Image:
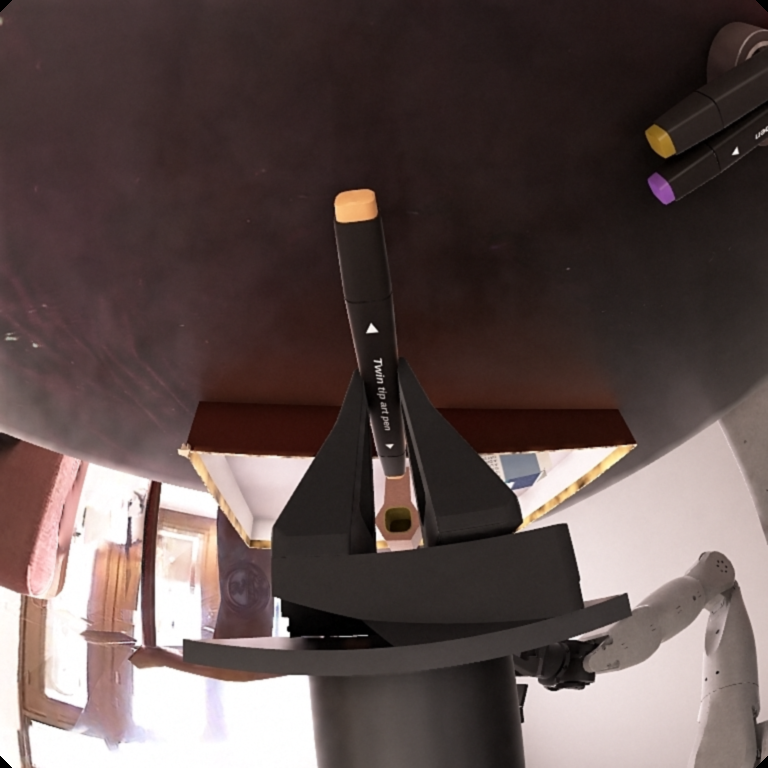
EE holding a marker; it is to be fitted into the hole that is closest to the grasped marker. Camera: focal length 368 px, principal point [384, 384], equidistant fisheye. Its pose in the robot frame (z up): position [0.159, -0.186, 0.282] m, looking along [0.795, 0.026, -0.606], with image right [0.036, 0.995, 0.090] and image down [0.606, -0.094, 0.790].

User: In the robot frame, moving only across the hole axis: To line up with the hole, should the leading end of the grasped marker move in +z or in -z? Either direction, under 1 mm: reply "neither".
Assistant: +z
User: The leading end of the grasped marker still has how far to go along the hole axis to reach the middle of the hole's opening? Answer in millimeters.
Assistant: Unclear at this size: about 68 to 98 mm. A closer look would help.
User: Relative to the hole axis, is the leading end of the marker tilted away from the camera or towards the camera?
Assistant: towards
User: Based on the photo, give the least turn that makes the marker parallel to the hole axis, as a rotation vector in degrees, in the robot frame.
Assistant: [0, 3, 2]
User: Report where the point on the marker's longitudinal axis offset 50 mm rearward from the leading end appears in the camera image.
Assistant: [387, 421]
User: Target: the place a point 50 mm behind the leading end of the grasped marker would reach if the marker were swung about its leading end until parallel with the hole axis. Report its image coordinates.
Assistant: [383, 426]
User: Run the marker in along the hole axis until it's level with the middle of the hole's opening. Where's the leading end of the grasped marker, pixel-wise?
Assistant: [406, 515]
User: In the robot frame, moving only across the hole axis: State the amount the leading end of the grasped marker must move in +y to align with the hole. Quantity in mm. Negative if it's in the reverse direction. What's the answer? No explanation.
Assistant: -6.6
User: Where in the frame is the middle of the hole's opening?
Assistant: [398, 519]
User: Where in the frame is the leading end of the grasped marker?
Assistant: [394, 471]
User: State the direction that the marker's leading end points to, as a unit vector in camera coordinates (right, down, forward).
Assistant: [0.09, 0.64, 0.76]
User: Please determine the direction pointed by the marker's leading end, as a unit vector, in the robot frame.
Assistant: [1.00, 0.05, 0.05]
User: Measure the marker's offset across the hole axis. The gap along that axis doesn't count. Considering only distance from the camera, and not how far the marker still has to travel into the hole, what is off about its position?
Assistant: It is too far from the camera
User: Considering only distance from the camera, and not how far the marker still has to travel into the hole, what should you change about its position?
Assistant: Move it closer to the camera
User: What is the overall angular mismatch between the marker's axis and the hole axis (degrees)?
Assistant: 4°
